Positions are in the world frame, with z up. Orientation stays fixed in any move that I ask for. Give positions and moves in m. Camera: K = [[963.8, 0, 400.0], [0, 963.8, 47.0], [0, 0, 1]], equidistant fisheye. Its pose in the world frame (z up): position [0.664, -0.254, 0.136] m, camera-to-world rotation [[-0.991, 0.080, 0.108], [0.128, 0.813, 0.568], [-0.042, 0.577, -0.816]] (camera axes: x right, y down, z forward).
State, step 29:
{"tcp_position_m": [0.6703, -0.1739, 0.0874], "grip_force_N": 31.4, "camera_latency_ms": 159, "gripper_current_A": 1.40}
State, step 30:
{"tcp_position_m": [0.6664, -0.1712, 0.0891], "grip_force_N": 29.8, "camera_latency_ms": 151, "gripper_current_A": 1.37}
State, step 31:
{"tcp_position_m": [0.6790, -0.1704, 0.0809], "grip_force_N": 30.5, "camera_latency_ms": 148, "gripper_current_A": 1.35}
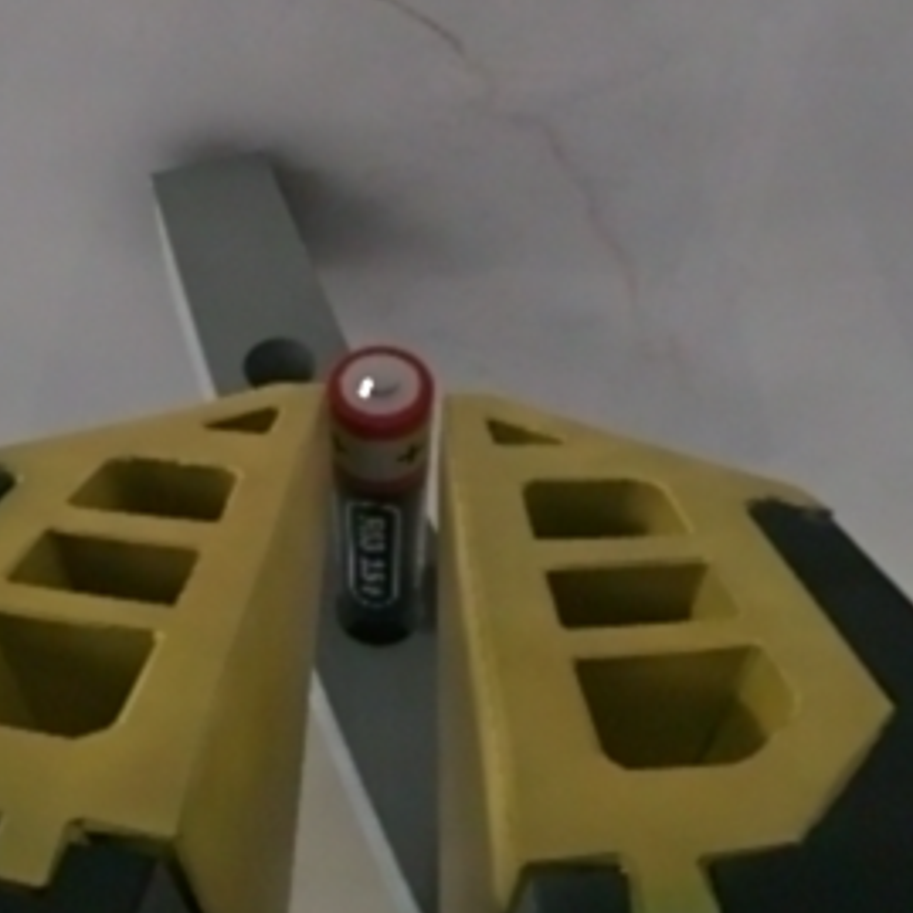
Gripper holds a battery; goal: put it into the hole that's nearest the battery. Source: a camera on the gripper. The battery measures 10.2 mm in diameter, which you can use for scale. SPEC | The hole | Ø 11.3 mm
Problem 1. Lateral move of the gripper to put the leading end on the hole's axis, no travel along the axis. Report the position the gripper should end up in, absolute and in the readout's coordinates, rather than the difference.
[0.6791, -0.1704, 0.0824]
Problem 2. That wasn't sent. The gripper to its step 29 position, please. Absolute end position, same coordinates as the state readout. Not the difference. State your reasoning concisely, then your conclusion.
Now at [0.6790, -0.1704, 0.0809]
Move by [-0.0087, -0.0035, 0.0065]
x: 0.6790 - 0.0087 = 0.6703
y: -0.1704 - 0.0035 = -0.1739
z: 0.0809 + 0.0065 = 0.0874
=> [0.6703, -0.1739, 0.0874]
